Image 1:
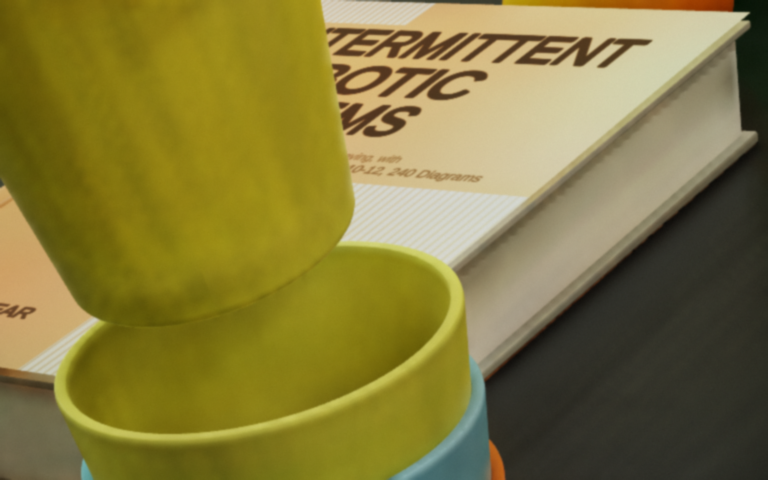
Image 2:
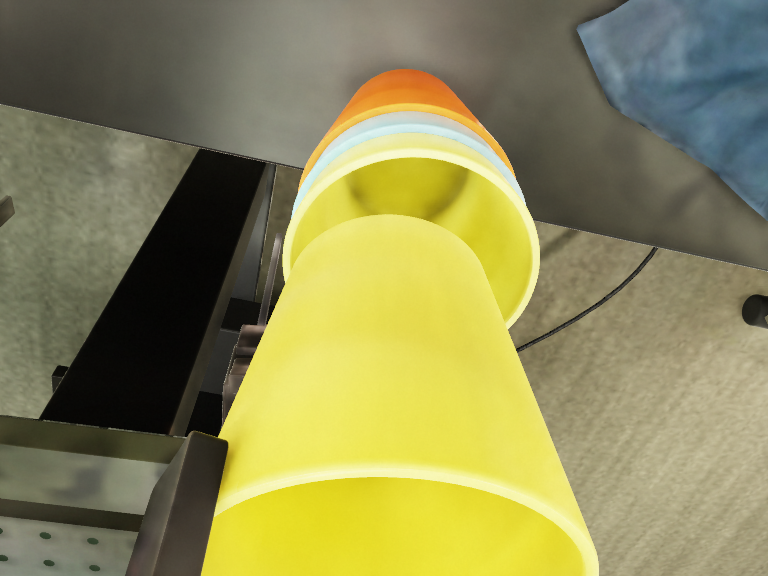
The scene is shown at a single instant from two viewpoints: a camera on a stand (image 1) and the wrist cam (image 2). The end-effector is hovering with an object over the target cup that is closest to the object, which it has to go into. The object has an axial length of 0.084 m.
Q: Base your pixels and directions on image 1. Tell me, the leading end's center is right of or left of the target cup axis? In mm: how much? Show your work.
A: Leading end at x=214, y=247, target cup at x=257, y=333
Gap along the axis ≈ 16.3 mm
Pushed straight in, it lands at x=235, y=324
Its miss has a component of 18.7 px left
Scale that way ≈ 5.32 px/mm
Offset = 18.7 / 5.32 = 3.5 mm
So: left, 3.5 mm
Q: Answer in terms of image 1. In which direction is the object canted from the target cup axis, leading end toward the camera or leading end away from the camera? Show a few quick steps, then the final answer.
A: If it were straight, the object would be seen about 68° from end-on
It's seen about 63° from end-on
Its tail end leans 68 - 63 = 5° toward the camera, so its leading end points away from the camera
So: away
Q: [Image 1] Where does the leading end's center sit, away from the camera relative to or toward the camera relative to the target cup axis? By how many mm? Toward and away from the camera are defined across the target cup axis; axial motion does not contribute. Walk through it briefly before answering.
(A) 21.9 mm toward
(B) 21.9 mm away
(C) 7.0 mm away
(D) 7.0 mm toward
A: Image 1: leading end at x=214, y=247, target cup at x=257, y=333
Image 2: leading end at x=387, y=292, target cup at x=410, y=271
Let g be the gap along the axis, d the offset away from image 1's camera, and s the offset to the right in image 1
s ≈ -3.5 mm
In image 1 it looks 17.7 mm out along the axis: 0.91 g + 0.41 d = 17.7
In image 2 it looks 5.8 mm out along the axis: 0.54 g - 0.68 d - 0.5 s = 5.8
Solving: g = 16.3 mm, d = 7.0 mm
So: C
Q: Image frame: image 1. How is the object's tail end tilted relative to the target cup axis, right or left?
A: left
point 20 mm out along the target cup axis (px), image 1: x=231, y=237
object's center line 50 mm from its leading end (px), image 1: x=127, y=13
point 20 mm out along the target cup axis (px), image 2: x=412, y=309
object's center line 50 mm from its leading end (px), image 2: x=385, y=439
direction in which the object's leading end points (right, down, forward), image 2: [0.01, -0.65, 0.76]
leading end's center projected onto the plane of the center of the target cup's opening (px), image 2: x=387, y=262
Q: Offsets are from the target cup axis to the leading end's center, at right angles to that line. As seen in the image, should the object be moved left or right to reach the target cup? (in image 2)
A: Right
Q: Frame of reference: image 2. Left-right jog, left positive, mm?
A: -7.0 mm
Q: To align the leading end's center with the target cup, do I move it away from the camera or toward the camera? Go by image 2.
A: away
